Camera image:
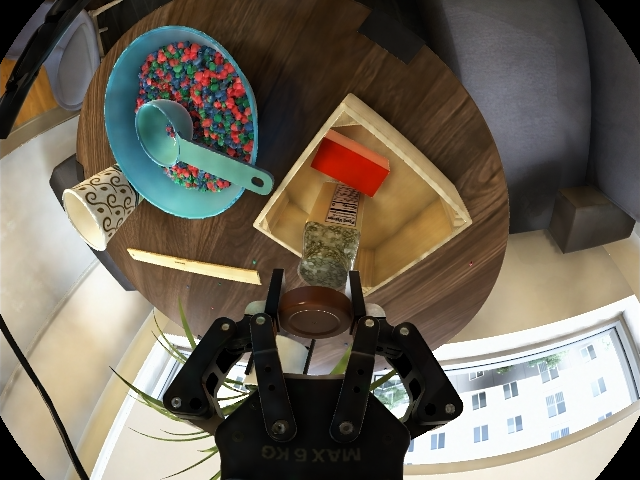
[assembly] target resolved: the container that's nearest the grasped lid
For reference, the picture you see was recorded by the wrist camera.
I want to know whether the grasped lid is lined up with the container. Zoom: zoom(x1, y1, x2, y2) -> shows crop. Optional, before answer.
zoom(250, 240, 390, 380)
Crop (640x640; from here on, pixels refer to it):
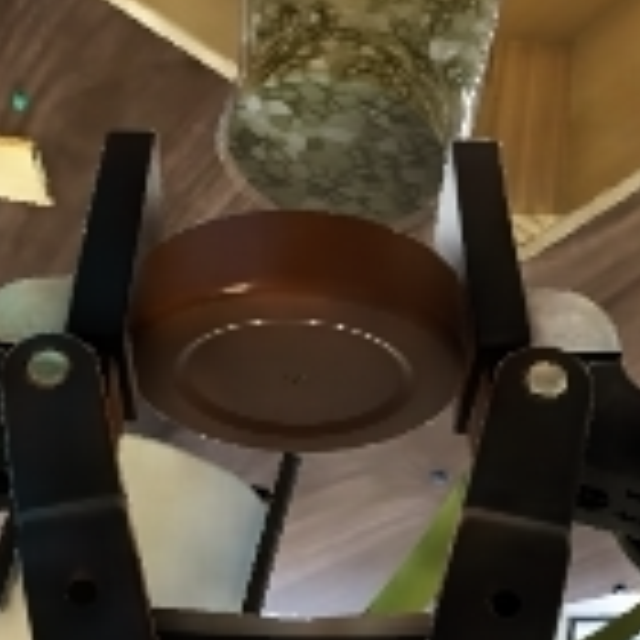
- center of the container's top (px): x=332, y=162
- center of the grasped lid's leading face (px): x=297, y=307
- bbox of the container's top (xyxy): [215, 74, 453, 238]
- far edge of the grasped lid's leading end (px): x=276, y=387
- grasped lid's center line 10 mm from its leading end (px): x=294, y=371
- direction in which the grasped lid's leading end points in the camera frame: [0.03, -0.66, 0.75]
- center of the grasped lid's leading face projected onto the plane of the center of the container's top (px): x=337, y=154
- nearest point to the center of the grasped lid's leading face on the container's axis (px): x=292, y=314
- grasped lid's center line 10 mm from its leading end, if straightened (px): x=281, y=369
